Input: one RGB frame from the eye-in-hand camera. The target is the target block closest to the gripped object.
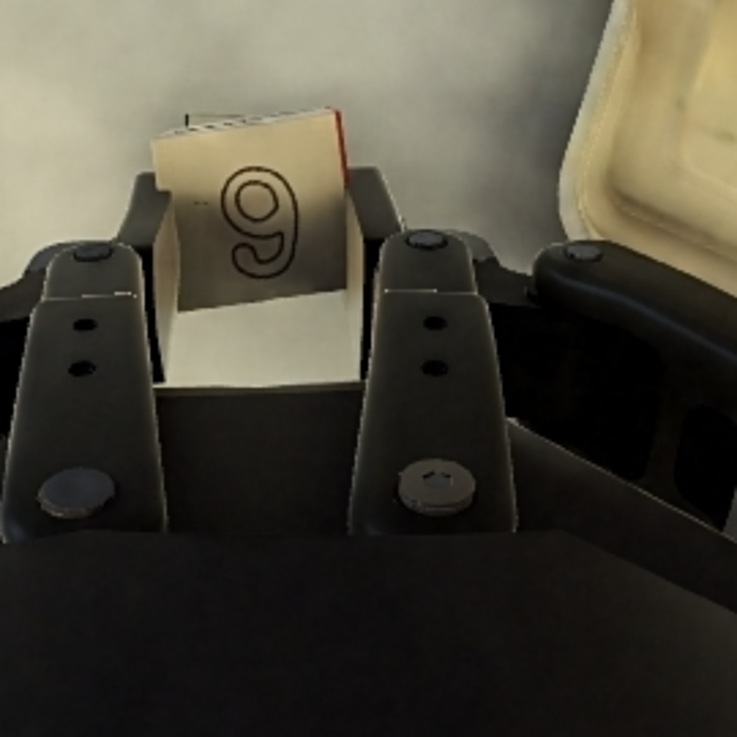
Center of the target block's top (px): (259, 188)
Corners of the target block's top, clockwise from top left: (184, 111), (340, 117), (335, 266), (177, 259)
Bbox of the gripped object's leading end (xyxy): [167, 106, 348, 278]
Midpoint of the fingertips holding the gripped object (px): (258, 221)
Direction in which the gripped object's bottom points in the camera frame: [0.04, -0.15, 0.99]
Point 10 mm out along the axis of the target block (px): (257, 183)
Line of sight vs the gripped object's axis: 5.9°
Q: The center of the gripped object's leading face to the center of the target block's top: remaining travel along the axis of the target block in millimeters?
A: Can't tell exactly when looking along the axis: about 4 to 24 mm. A look from the side would settle it.
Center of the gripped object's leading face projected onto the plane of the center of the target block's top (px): (259, 197)
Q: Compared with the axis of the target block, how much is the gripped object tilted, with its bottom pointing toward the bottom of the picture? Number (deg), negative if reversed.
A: -11.2
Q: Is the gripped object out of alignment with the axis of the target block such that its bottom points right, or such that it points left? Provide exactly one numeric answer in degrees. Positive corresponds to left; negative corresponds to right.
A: 1.7
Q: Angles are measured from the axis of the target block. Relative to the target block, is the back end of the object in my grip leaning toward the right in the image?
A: Yes
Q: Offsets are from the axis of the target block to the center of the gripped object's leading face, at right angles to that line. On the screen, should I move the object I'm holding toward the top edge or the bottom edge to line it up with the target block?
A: top
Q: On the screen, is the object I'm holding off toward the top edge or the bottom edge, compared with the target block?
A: bottom
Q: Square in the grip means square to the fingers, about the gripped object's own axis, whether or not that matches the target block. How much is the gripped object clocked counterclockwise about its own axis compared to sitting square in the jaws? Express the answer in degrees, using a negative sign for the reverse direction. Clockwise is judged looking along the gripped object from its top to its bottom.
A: 6.7
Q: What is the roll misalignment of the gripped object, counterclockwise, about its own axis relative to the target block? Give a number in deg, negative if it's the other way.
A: 10.4
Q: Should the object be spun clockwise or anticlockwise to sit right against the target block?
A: clockwise
